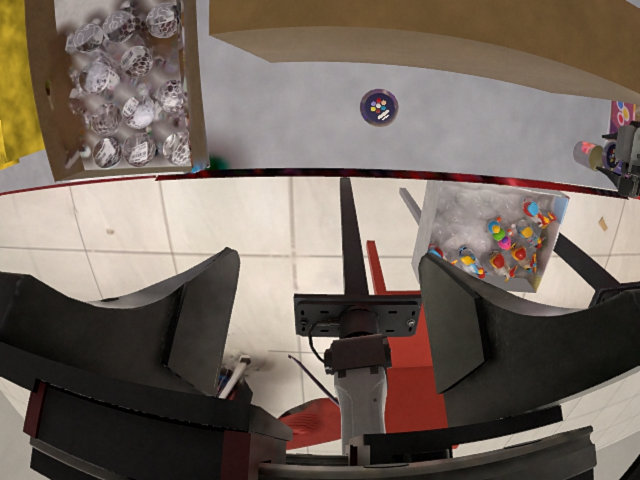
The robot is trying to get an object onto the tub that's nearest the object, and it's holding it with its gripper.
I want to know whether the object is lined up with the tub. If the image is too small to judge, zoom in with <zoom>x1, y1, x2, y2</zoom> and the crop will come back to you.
<zoom>540, 100, 640, 200</zoom>
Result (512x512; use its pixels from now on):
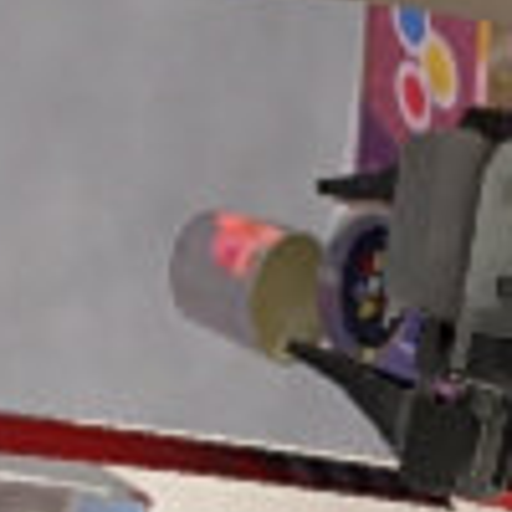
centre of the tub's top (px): [295, 299]
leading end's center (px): [362, 284]
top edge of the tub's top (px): [304, 256]
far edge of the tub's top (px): [321, 309]
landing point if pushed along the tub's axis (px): [302, 263]
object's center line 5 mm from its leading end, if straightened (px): [373, 288]
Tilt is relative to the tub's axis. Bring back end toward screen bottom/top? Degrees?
Toward screen bottom, 5°
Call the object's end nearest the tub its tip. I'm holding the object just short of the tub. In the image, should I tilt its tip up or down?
Up
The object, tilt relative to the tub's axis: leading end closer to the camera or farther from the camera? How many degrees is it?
closer, 4°
